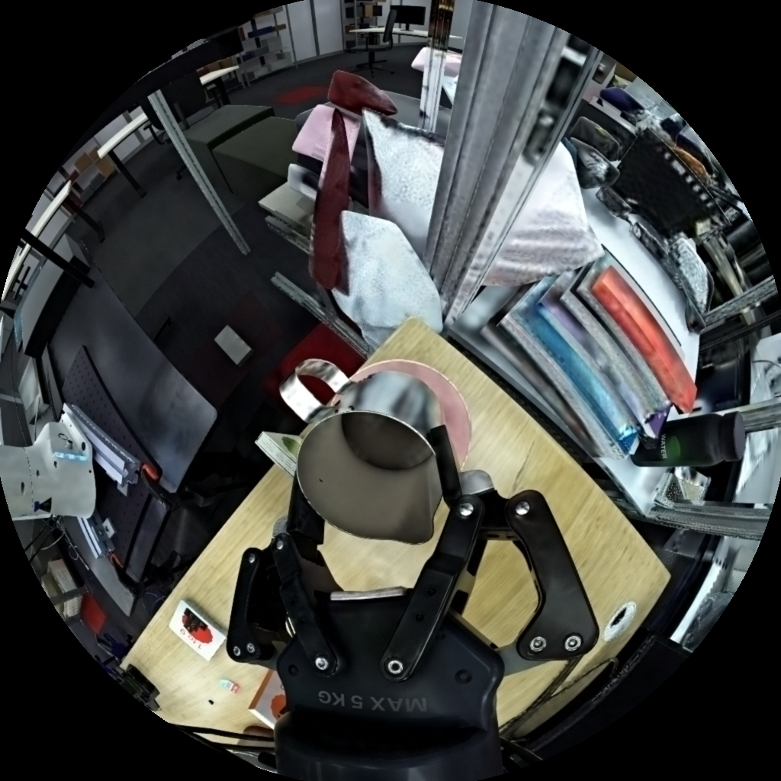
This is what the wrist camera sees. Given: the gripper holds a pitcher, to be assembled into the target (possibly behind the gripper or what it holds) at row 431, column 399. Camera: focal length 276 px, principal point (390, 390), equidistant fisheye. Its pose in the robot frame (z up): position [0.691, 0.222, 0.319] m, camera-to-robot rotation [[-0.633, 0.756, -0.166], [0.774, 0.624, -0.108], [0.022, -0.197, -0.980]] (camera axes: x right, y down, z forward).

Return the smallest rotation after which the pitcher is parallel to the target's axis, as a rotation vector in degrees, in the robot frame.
[7, -24, 0]

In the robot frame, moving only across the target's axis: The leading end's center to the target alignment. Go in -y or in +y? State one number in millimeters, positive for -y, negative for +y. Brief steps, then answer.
Move right ≈ 7.5 mm, along [-0.63, 0.77, 0.00]
Move down in the image ≈ 4.0 mm, along [0.77, 0.63, 0.00]
y: 7.5 × 0.77 + 4.0 × 0.63 = 8.3 mm
Final answer: -8.3

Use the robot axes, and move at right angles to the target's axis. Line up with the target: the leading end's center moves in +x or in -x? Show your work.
Move right ≈ 7.5 mm, along [-0.63, 0.77, 0.00]
Move down in the image ≈ 4.0 mm, along [0.77, 0.63, 0.00]
x: 7.5 × -0.63 + 4.0 × 0.77 = -1.6 mm
Final answer: -x

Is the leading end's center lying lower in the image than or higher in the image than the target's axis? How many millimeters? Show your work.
Leading end at (391, 423), target at (399, 431)
Gap along the axis ≈ 29.8 mm
Pushed straight in, it lands at (390, 426)
Its miss has a component of 4.8 px up in the image
Scale that way ≈ 1.2 px/mm
Offset = 4.8 / 1.2 = 4.0 mm
Final answer: 4.0 mm higher

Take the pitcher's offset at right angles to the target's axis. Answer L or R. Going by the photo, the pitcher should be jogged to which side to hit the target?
R

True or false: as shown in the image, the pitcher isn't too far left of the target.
False

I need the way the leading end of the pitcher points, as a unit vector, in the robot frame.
[-0.41, -0.13, -0.90]

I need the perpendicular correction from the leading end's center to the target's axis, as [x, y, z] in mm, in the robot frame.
[-1.6, 8.4, 0.0]

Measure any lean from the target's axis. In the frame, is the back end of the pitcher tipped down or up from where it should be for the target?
down

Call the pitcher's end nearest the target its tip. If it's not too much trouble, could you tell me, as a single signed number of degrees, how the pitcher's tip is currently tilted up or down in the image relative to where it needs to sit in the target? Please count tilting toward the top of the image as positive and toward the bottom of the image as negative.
+23°

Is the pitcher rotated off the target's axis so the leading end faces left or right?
Right

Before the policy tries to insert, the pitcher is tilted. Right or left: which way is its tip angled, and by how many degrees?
Right, 9 degrees
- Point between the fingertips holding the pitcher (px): (371, 449)
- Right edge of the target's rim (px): (470, 430)
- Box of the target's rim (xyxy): [327, 361, 470, 503]
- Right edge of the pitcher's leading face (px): (445, 426)
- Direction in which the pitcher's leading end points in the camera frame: [0.14, -0.21, 0.97]
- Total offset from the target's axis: 8.5 mm
